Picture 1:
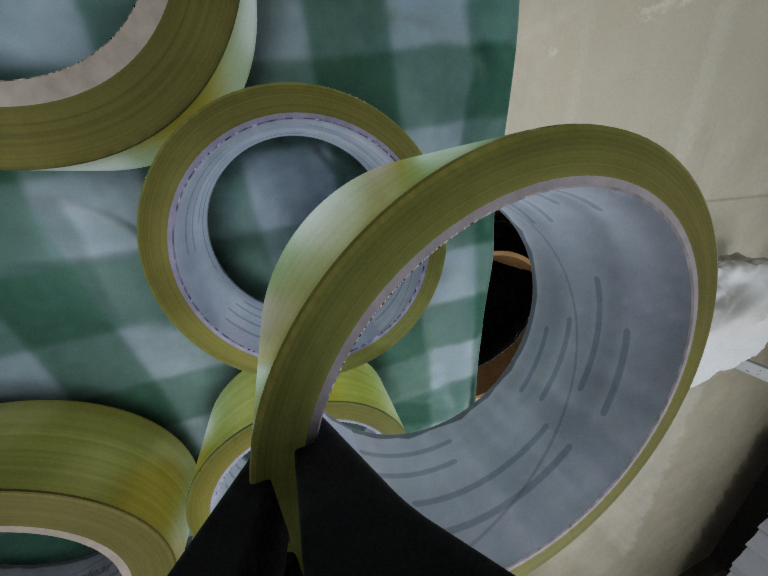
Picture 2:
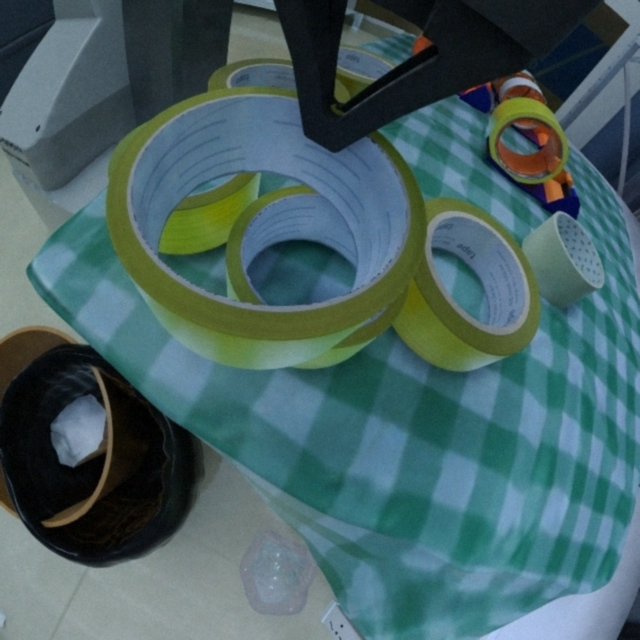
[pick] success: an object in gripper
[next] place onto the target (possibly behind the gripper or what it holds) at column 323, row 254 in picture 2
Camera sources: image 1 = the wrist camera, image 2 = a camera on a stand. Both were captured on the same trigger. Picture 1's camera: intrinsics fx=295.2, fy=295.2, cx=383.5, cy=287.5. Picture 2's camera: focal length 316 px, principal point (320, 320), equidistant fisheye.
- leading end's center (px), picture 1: (428, 325)
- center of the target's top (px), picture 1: (316, 256)
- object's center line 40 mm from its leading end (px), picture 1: (539, 420)
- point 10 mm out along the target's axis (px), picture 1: (320, 265)
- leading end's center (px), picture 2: (260, 247)
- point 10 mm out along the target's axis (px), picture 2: (329, 242)
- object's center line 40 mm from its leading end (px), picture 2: (276, 172)
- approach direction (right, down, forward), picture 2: [-0.24, 0.35, 0.90]
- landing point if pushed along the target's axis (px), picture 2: (256, 274)
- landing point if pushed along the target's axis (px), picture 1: (402, 298)

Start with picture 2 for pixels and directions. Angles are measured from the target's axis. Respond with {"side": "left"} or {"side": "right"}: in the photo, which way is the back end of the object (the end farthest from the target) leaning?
{"side": "right"}

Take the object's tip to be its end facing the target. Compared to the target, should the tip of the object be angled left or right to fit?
Right.

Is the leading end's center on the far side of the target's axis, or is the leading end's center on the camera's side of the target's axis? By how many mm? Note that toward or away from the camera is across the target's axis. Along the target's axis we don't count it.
camera's side, 21.0 mm

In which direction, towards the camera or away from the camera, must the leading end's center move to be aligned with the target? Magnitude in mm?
away, 21.0 mm

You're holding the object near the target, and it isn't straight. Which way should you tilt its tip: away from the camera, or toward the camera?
toward

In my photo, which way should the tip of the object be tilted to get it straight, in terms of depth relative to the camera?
Toward the camera

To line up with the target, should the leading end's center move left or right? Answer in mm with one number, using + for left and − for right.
-26.1
